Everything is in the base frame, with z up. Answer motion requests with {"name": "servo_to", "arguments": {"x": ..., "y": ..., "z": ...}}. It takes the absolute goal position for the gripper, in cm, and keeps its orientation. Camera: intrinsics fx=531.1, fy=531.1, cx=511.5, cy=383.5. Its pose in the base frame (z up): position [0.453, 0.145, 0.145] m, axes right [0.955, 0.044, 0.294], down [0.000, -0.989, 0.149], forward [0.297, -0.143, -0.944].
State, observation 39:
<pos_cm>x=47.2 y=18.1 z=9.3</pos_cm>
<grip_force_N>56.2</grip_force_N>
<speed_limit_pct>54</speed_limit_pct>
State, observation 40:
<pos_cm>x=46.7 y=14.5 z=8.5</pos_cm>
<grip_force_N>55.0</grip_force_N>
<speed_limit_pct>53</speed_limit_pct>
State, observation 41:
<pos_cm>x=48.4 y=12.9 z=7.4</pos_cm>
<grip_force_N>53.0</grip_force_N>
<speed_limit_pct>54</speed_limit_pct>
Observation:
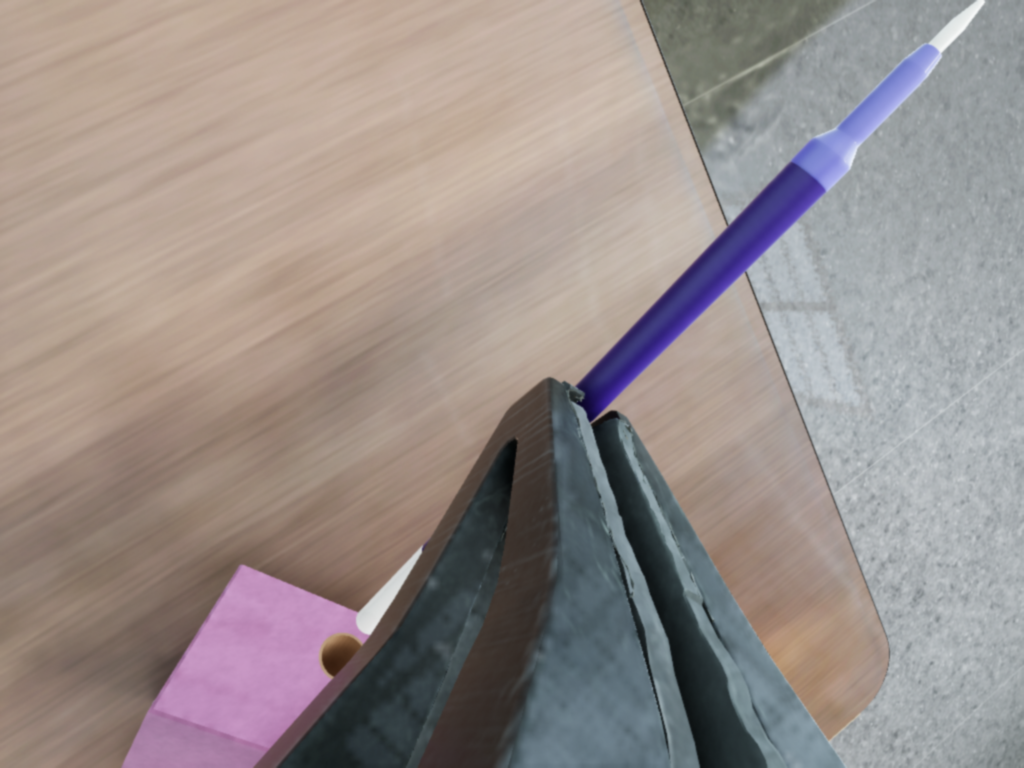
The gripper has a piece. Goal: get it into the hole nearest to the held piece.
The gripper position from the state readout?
x=48.4 y=12.9 z=7.4
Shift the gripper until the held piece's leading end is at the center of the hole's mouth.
{"name": "servo_to", "arguments": {"x": 47.9, "y": 12.1, "z": 7.3}}
